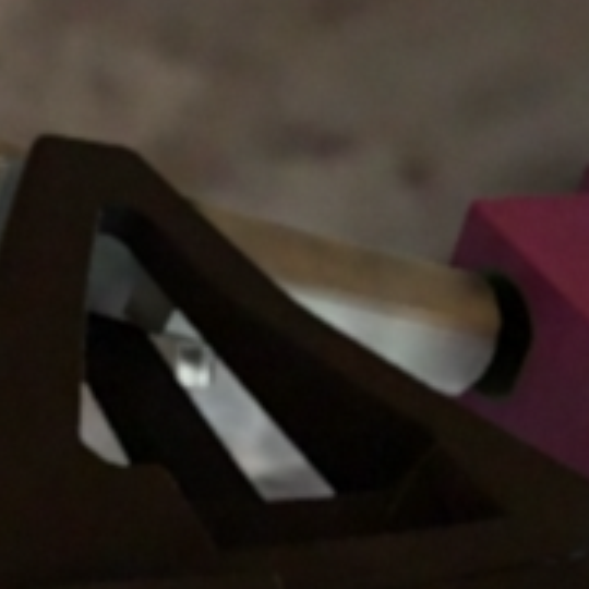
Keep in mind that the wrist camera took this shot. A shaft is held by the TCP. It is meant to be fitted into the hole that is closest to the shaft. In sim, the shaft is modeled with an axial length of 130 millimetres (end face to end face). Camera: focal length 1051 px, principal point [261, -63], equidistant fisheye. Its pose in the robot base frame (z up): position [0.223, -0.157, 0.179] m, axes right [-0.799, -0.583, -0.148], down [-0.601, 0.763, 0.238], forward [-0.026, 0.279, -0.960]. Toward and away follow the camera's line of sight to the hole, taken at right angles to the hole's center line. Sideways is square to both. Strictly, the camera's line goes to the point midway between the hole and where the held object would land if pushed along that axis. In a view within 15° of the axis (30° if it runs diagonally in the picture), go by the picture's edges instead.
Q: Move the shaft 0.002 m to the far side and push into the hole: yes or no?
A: No. That move goes the wrong way. Swing the shaft's tail end 15° toward the bottom of the picture, pivoting on its leading end. Move the shaft 0.002 m to the near side. Then slide it straight in.

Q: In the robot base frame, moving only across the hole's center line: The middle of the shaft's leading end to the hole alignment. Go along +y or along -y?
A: -y

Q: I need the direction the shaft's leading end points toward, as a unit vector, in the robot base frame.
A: [-0.92, -0.17, -0.34]

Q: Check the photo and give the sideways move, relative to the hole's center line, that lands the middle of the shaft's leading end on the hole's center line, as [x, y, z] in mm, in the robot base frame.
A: [-0.4, -1.3, 1.6]

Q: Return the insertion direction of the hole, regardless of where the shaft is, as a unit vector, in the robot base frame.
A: [-0.80, -0.34, -0.50]

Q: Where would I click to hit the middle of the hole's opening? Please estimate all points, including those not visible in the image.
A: [491, 335]

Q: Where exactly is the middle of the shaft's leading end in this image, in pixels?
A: [465, 335]

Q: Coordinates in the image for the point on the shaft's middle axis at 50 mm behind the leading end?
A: [170, 266]

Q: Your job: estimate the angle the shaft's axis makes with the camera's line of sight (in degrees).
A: 55°

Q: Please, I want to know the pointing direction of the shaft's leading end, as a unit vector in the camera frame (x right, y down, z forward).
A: [0.89, 0.34, 0.30]

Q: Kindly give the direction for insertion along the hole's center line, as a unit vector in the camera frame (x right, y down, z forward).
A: [0.91, 0.10, 0.40]

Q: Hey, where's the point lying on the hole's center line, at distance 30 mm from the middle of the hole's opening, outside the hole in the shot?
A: [323, 353]

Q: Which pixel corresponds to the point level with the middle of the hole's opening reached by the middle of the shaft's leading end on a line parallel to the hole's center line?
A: [484, 333]
